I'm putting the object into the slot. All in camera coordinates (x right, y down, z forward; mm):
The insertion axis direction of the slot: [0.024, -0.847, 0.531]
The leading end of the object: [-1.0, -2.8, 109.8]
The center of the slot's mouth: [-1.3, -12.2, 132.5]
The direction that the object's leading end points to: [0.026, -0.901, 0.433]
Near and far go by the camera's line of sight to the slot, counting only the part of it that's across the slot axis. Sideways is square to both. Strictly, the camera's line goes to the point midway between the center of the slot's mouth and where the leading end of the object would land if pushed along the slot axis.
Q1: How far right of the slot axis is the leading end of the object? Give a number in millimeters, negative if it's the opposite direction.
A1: 0.3
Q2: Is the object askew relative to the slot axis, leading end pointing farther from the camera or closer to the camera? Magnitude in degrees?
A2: 6.4 degrees closer
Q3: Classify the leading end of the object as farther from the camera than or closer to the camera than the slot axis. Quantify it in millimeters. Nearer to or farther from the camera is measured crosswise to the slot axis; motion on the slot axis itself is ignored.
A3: 14.2 mm closer
